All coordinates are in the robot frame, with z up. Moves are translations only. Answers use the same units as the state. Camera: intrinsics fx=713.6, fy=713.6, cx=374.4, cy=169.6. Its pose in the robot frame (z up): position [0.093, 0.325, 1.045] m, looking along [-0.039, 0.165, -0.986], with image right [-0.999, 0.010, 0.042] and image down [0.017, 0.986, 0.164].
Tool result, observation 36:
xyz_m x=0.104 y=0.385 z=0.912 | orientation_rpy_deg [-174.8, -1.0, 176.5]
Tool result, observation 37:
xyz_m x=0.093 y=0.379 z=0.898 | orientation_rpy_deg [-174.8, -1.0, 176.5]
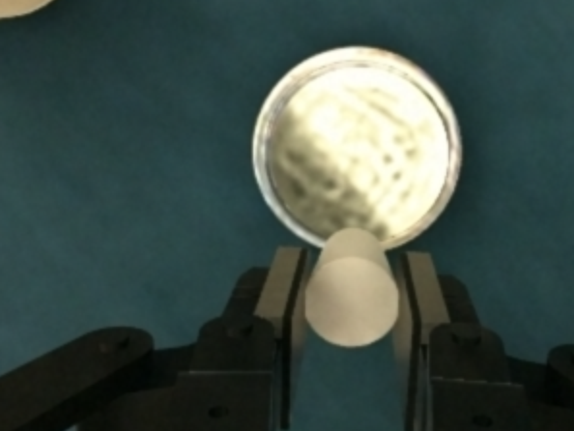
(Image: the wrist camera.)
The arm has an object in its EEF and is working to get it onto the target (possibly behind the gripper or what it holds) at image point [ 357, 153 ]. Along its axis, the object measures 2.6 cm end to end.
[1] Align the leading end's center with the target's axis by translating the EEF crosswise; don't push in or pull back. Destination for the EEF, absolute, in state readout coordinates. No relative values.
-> x=0.091 y=0.358 z=0.898
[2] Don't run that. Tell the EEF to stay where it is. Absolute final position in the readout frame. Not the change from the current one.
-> x=0.093 y=0.379 z=0.898
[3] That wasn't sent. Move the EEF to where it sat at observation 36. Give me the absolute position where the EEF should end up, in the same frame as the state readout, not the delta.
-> x=0.104 y=0.385 z=0.912
